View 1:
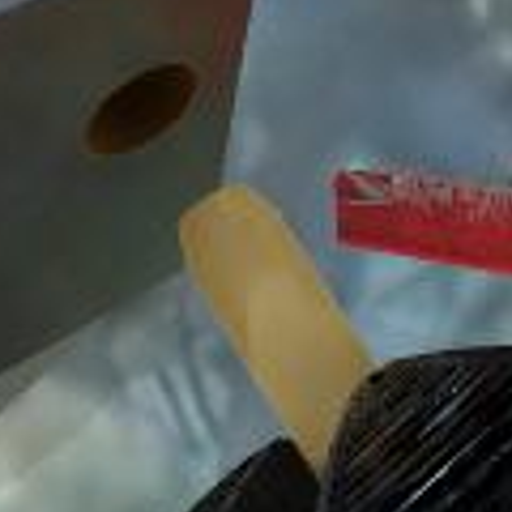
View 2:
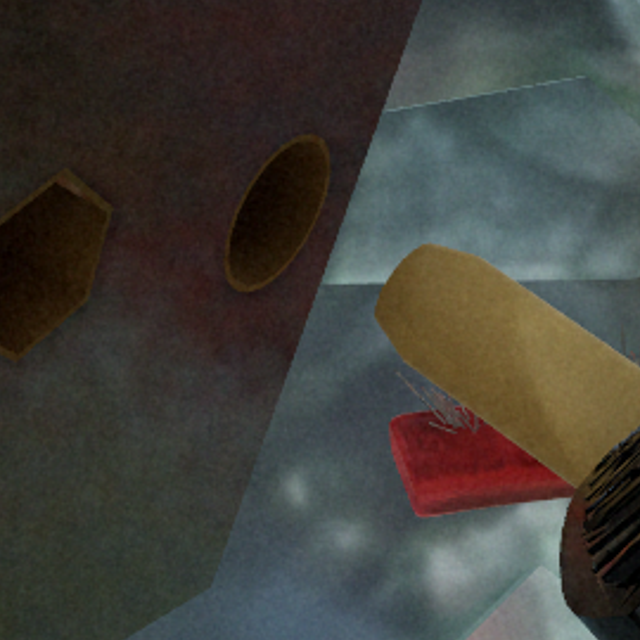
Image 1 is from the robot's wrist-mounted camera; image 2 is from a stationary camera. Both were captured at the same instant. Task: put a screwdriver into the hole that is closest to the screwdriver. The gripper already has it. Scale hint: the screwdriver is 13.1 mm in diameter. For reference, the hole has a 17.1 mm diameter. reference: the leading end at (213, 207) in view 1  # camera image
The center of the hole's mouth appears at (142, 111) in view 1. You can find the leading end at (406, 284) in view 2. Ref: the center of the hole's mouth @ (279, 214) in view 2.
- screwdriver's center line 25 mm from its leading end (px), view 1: (319, 379)
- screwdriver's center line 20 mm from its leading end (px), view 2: (562, 394)
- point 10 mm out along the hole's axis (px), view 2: (354, 256)
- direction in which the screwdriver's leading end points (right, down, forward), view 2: [-0.73, -0.58, 0.37]
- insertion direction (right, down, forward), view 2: [-0.80, -0.49, 0.35]
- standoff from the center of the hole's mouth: 16.7 mm
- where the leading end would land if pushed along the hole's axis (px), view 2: (278, 213)
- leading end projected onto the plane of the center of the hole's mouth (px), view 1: (141, 111)
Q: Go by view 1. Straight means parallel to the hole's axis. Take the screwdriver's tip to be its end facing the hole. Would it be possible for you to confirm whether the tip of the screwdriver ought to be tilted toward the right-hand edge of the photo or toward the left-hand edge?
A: It ought to be tilted toward the left-hand edge.
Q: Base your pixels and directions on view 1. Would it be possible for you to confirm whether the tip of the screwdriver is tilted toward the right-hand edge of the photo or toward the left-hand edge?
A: It is tilted toward the right-hand edge.
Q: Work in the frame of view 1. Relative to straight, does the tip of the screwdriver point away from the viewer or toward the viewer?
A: toward
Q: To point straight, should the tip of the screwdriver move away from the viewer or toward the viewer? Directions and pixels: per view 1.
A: away
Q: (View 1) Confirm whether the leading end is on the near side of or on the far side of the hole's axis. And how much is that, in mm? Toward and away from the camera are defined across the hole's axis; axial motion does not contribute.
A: near side, 0.2 mm
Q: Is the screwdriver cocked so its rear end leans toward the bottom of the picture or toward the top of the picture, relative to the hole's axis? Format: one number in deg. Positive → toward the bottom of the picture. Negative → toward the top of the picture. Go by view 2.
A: 6
